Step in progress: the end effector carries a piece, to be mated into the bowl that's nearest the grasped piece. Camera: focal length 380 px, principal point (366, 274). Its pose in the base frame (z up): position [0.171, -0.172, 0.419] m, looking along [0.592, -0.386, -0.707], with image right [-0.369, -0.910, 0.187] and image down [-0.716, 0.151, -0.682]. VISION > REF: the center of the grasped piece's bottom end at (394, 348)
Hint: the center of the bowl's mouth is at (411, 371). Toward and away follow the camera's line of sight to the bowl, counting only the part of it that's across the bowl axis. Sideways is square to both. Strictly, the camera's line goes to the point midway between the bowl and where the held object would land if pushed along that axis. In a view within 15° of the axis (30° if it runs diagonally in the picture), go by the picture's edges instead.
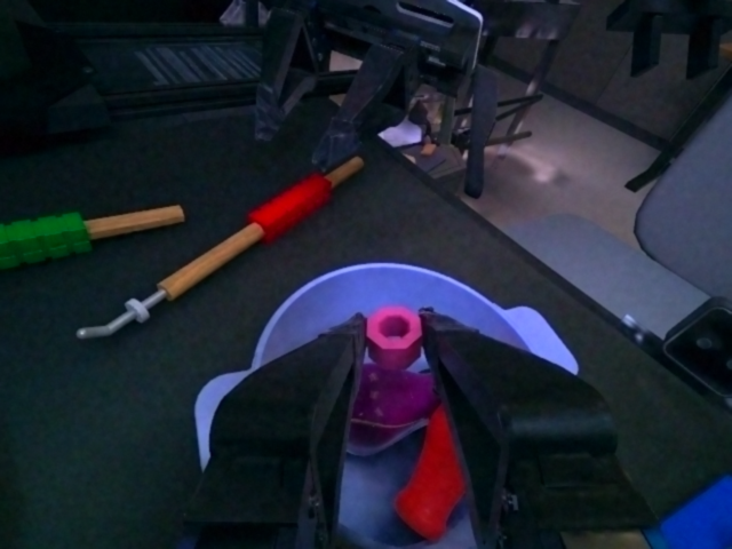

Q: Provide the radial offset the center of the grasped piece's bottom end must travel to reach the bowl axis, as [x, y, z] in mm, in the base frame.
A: [-8.6, -5.1, 0.0]

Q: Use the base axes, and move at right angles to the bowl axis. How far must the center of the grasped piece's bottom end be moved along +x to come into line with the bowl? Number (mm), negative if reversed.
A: -9

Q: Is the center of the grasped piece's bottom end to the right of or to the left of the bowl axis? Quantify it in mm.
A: 10 mm left

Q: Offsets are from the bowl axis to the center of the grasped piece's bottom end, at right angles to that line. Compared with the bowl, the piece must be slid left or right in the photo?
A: Right

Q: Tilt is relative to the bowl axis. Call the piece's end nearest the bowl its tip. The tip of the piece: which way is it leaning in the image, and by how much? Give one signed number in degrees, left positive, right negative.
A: -15°

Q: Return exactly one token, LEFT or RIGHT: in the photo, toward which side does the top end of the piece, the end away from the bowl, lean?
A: LEFT

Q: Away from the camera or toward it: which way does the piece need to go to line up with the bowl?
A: toward

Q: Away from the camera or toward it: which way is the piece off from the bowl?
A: away

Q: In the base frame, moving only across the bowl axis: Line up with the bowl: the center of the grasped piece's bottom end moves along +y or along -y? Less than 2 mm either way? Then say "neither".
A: -y

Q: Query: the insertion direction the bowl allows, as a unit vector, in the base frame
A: [0.00, 0.00, -1.00]

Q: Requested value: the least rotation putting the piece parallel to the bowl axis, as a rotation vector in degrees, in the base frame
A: [12, -10, 0]
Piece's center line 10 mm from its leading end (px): (393, 331)
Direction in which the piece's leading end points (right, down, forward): [0.06, 0.75, 0.66]
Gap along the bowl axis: 6 mm
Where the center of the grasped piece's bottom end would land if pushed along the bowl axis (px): (390, 356)
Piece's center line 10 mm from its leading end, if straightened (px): (400, 333)
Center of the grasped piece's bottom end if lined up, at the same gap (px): (415, 364)
